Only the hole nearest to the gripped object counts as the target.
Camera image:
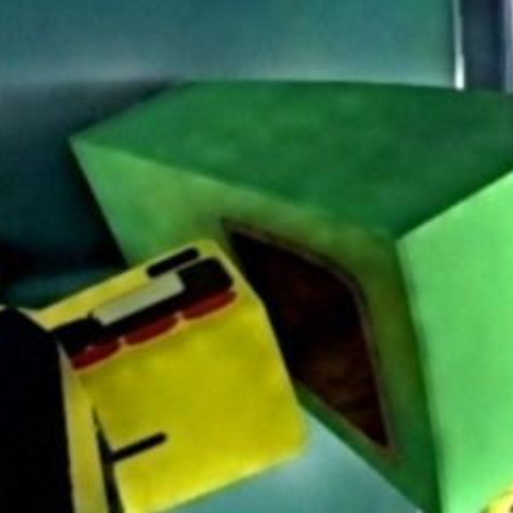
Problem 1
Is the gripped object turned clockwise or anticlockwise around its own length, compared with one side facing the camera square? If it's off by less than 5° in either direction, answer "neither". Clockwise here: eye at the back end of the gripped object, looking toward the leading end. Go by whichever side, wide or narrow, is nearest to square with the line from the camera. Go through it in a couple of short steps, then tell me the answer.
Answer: Across its leading end, its midline runs from (233, 260) to (284, 397)
Square to the camera, that would run from (227, 256) to (292, 407)
So it's rolled about 28° clockwise
Answer: Clockwise
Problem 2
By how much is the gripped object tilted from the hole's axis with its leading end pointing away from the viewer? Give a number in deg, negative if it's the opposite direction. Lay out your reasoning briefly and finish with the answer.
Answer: If it were straight, the gripped object would be seen about 73° from end-on
It's seen about 84° from end-on
Its back end leans 84 - 73 = 11° away from the viewer, so its leading end points toward the viewer
Answer: -11
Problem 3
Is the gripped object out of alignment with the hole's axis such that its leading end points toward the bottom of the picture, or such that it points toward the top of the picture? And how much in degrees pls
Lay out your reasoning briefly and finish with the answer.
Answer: Leading end at (261, 332)
20 mm back along its center line: (111, 396)
If it were straight, that would be at (117, 412)
The difference has a component of 17.5 px toward the top of the picture
At about 8.31 px/mm, that's 17.5 / 8.31 = 2.1 mm
Its back end leans asin(2.1 / 20) = 6° that way, so its leading end points toward the bottom of the picture
Answer: Down, 6°
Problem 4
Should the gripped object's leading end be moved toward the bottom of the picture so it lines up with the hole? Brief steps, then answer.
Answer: Leading end at (261, 332), hole at (306, 331)
Gap along the axis ≈ 5.2 mm
Pushed straight in, it lands at (296, 312)
Its miss has a component of 21.5 px toward the top of the picture
Scale that way ≈ 8.16 px/mm
Offset = 21.5 / 8.16 = 2.6 mm
Answer: Yes
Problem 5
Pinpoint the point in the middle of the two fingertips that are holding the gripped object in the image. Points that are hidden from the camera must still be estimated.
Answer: (25, 417)
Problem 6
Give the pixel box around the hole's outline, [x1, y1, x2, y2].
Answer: [226, 223, 390, 456]
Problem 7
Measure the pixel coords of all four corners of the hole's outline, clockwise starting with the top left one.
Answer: (226, 223), (350, 280), (390, 456), (276, 364)
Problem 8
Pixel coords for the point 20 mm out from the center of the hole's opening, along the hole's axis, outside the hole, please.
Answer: (166, 410)
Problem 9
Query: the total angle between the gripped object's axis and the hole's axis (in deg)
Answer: 12°
